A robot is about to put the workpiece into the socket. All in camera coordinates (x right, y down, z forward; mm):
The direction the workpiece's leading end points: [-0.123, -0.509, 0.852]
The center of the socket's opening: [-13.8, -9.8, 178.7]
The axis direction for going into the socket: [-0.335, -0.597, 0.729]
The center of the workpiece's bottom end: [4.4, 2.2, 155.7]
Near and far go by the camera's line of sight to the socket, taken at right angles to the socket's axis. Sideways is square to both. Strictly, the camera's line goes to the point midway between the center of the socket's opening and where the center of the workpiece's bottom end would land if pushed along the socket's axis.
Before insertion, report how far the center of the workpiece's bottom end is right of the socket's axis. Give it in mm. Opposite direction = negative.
10.0
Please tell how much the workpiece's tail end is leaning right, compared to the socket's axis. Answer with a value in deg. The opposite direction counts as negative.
-8
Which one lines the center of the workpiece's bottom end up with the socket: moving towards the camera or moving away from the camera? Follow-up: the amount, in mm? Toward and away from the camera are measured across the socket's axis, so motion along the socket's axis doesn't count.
1.8 mm away
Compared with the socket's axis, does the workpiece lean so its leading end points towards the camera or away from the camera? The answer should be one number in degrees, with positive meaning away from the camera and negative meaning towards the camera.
12
